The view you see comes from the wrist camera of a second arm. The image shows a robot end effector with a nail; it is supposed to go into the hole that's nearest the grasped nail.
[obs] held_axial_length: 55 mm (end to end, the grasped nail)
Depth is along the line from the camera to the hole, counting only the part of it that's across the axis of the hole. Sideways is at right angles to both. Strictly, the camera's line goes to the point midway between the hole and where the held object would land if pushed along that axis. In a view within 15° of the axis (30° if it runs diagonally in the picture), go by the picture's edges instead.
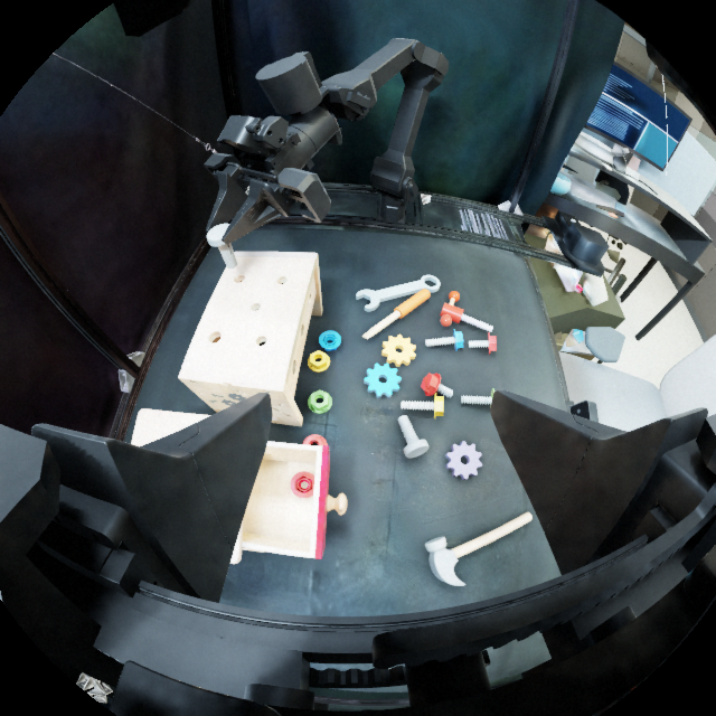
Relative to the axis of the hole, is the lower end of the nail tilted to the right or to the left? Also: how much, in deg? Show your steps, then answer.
Lower end at (232, 265)
50 mm back along its center line: (220, 234)
If it were straight, that would be at (221, 234)
The difference has a component of 0.9 px to the left
At about 0.86 px/mm, that's 0.9 / 0.86 = 1.0 mm
Its rear end leans asin(1.0 / 50) = 1° that way, so its lower end points to the right
=> 1° right
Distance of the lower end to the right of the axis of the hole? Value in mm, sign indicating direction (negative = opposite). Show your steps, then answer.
Lower end at (232, 265), hole at (239, 278)
Gap along the axis ≈ 25.7 mm
Pushed straight in, it lands at (237, 279)
Its miss has a component of 2.2 px to the left
Scale that way ≈ 0.75 px/mm
Offset = 2.2 / 0.75 = 2.9 mm
=> -2.9
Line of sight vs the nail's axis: 53°
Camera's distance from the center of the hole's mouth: 40.8 cm
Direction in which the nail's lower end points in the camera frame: [-0.01, 0.50, 0.87]
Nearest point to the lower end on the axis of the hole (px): (234, 264)
